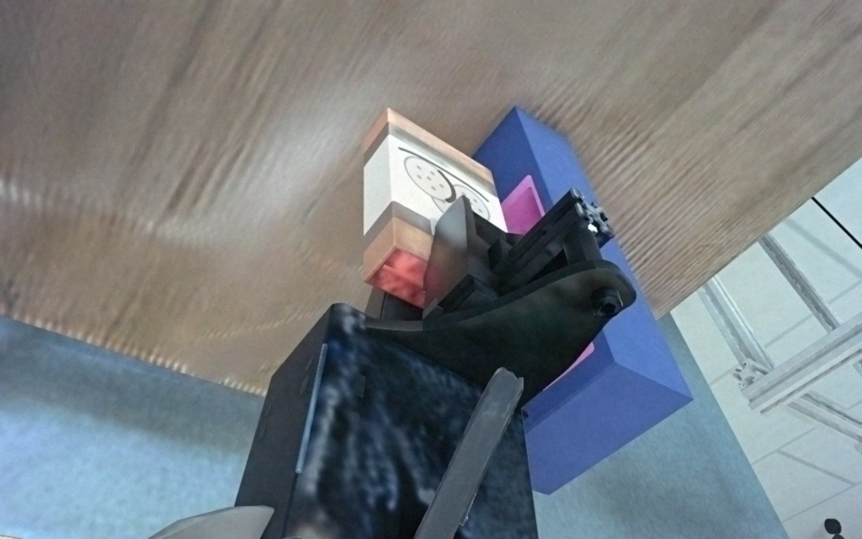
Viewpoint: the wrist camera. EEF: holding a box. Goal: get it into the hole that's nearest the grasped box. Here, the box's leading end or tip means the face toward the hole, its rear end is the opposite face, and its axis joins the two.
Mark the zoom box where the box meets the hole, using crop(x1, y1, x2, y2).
crop(370, 90, 710, 430)
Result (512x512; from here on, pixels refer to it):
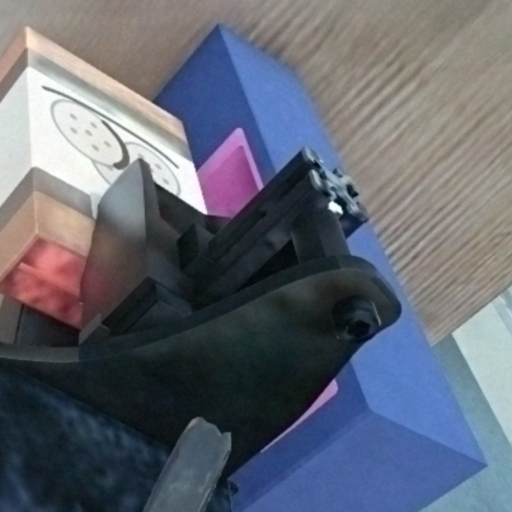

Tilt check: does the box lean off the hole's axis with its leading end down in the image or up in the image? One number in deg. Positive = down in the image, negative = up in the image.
0.9

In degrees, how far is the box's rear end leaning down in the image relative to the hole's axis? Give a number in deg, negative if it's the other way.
-0.9

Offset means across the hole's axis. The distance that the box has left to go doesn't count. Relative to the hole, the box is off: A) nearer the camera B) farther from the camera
A

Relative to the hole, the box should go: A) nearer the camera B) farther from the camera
B
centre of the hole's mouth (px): [248, 268]
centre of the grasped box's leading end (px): [185, 234]
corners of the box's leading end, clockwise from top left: [182, 118], [243, 334], [190, 382], [143, 161]
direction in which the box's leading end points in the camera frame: [0.80, 0.40, 0.44]
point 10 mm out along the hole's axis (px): [216, 251]
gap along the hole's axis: 20.8 mm
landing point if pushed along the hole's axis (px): [254, 270]
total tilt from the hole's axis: 0.9°
